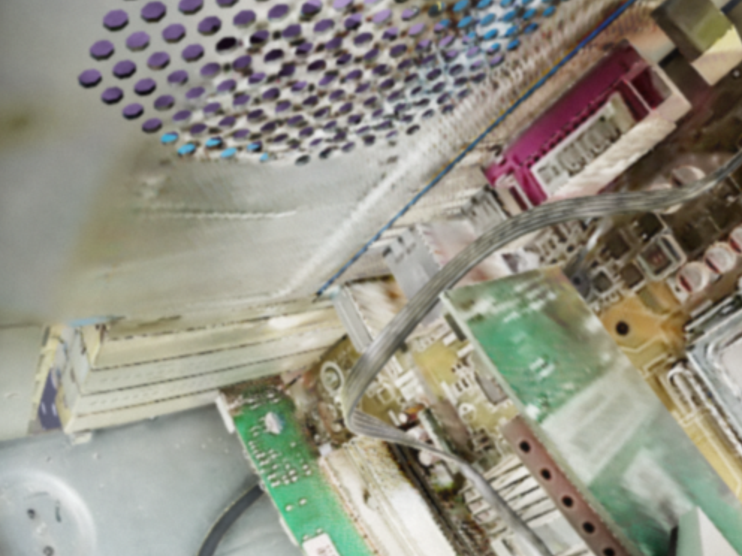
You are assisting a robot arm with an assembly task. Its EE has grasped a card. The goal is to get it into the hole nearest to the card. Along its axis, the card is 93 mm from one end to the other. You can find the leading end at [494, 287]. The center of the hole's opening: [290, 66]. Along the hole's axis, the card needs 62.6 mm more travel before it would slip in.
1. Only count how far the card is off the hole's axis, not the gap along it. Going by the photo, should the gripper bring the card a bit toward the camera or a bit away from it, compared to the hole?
A bit toward the camera, 16.1 mm.
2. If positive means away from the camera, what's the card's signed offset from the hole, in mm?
+16.1 mm
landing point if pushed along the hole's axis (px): [368, 71]
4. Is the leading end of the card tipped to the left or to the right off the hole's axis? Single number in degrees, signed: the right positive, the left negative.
-3
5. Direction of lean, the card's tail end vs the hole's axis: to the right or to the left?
right
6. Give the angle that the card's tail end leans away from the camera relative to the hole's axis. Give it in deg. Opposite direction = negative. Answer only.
-1
